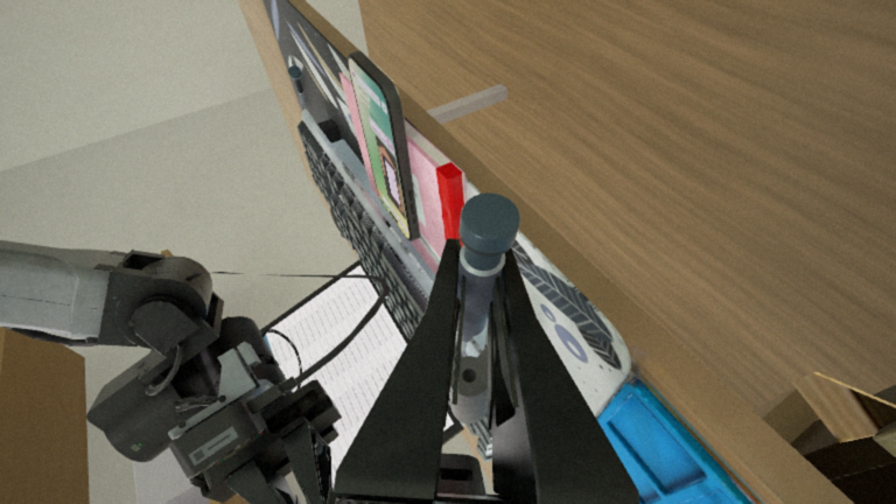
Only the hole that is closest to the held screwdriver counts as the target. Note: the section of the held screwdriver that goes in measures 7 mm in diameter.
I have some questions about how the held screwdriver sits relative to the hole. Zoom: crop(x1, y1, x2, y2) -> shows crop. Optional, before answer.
crop(410, 280, 530, 400)
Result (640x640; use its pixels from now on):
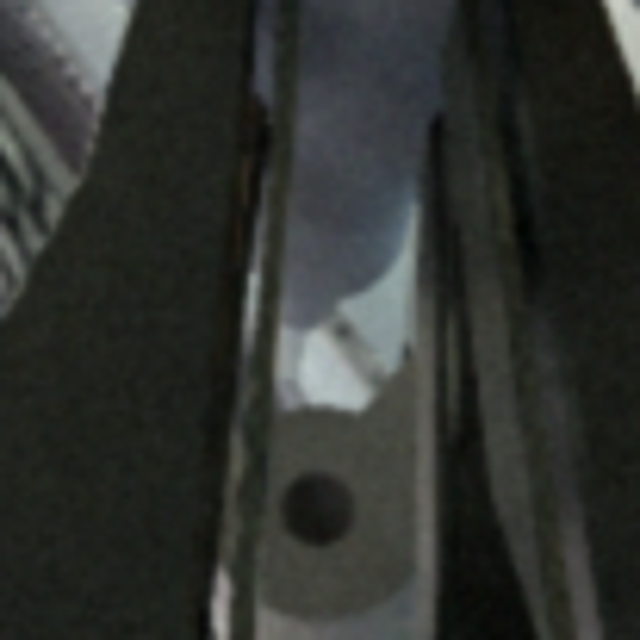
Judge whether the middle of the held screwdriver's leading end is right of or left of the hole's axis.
left
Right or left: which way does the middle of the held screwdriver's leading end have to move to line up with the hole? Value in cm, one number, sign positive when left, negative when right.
-0.30
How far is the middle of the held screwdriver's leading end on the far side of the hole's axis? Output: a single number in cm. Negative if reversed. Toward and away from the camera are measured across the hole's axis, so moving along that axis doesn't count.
-0.18
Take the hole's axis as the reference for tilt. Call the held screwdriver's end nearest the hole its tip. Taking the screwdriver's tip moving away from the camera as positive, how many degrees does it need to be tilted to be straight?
-7°
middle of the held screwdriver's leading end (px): [284, 378]
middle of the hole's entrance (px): [317, 509]
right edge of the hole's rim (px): [355, 509]
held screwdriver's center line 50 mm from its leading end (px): [333, 141]
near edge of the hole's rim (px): [318, 546]
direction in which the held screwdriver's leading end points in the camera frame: [-0.04, 0.54, 0.84]
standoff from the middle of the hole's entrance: 3.40 cm
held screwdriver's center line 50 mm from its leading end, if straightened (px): [275, 70]
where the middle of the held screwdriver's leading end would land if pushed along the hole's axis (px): [288, 526]
